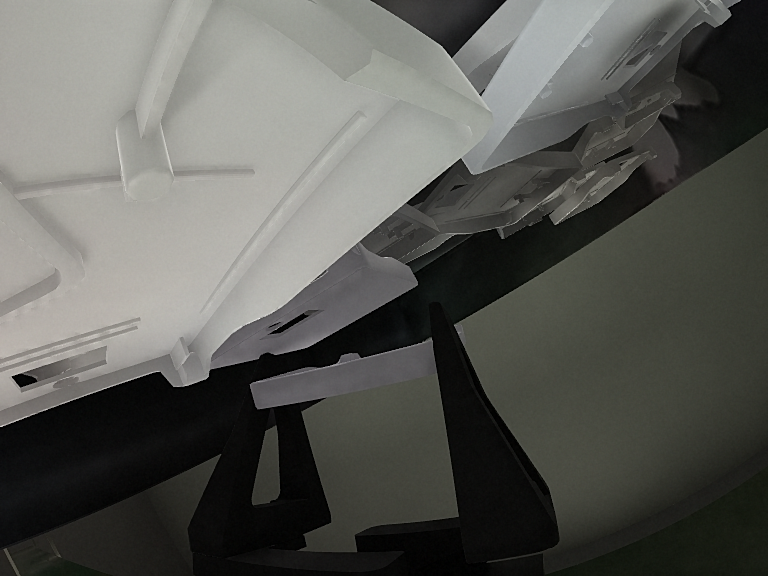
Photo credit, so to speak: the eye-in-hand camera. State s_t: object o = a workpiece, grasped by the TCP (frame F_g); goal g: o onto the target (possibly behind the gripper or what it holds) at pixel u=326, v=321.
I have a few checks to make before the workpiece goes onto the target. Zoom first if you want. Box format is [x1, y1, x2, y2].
[130, 130, 550, 550]
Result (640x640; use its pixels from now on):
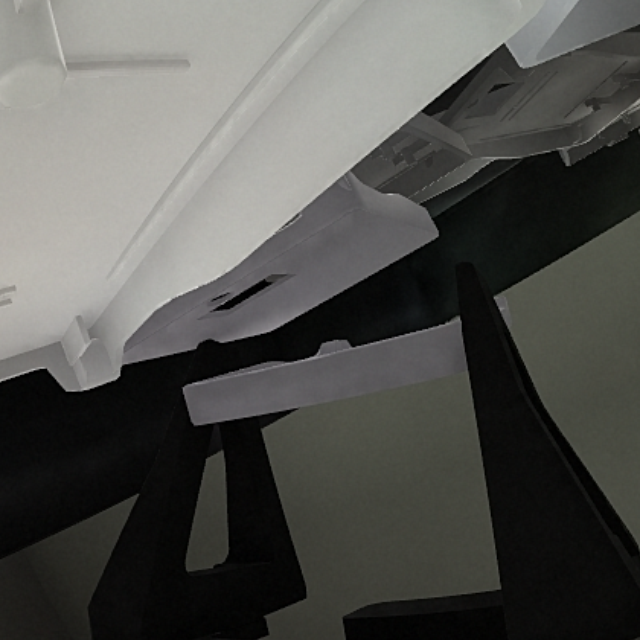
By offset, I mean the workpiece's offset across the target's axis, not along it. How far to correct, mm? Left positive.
11.5 mm
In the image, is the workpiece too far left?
No
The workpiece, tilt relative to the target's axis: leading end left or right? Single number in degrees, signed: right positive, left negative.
12.6
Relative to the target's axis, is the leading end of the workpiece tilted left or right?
Right
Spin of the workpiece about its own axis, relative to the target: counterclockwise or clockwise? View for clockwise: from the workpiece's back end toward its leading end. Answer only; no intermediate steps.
Counterclockwise
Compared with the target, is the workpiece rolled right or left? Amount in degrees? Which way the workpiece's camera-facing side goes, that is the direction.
Left, 3.3°
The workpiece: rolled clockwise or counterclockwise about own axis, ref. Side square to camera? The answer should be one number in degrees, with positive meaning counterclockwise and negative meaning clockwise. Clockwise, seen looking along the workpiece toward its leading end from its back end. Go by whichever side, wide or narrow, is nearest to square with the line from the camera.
20.6
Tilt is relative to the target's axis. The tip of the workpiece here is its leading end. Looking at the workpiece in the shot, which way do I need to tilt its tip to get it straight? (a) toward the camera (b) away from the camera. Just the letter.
b
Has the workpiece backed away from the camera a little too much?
Yes
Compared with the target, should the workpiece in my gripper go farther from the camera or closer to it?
It should go closer to the camera.
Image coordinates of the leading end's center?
(369, 334)
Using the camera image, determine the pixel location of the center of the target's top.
(298, 291)
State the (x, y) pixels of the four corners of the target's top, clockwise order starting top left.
(91, 372), (361, 206), (443, 234), (269, 332)
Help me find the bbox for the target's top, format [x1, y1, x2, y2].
[91, 206, 443, 372]
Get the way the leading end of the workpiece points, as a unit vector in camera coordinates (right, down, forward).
[-0.26, -0.96, 0.12]
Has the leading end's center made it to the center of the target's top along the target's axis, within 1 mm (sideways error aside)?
No
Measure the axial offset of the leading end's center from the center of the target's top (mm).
17.4 mm
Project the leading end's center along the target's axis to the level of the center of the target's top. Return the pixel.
(340, 278)
